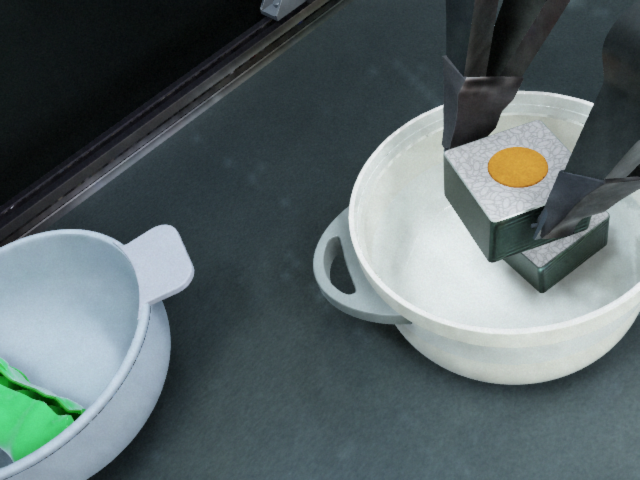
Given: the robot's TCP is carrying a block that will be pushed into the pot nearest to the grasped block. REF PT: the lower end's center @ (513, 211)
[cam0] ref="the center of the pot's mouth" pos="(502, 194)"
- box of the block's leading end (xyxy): [442, 163, 590, 266]
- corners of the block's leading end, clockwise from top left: (442, 194), (533, 163), (590, 230), (489, 266)
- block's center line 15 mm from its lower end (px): (516, 181)
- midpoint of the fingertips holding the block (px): (504, 195)
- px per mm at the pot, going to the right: 2.8
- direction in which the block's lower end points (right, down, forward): [0.16, 0.65, 0.75]
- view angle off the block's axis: 43 degrees
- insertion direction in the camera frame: [0.25, 0.60, 0.76]
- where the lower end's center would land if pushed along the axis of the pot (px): (513, 217)
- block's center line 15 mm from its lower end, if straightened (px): (512, 182)
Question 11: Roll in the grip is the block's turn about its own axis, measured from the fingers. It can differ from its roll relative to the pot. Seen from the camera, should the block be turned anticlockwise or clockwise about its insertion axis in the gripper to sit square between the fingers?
Anticlockwise
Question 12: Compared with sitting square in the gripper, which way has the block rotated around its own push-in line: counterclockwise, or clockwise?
It has rotated clockwise, by 8 degrees.
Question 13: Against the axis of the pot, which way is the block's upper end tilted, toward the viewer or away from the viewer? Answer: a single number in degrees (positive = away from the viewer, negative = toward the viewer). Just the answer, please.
3
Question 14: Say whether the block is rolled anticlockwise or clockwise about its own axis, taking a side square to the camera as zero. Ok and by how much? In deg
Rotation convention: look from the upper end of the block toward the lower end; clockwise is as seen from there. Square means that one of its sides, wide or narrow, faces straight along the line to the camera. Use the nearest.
anticlockwise, 33 degrees
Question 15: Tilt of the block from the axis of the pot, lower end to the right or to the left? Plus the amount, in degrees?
left, 5 degrees
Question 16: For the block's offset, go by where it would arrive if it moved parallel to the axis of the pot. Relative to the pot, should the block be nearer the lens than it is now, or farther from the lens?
Farther
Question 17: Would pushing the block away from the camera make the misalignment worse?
No
